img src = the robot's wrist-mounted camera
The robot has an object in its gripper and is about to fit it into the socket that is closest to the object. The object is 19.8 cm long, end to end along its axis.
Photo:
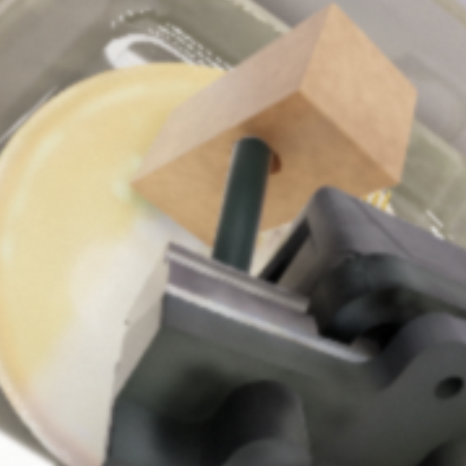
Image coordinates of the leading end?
[254, 143]

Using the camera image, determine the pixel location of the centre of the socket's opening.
[255, 157]

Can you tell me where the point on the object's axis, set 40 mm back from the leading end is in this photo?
[234, 247]

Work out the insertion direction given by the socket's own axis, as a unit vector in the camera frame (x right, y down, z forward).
[0.36, -0.67, 0.65]

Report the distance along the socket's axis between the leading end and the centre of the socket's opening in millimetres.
2 mm

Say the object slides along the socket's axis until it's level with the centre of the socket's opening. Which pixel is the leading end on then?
[257, 138]

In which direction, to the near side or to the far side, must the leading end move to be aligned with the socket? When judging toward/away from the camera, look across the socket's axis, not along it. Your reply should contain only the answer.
Far side

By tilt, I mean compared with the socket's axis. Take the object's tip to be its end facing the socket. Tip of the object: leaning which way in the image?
Left

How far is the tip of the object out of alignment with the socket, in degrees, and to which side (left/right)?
9 degrees, left

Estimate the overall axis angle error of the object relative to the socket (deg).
10°
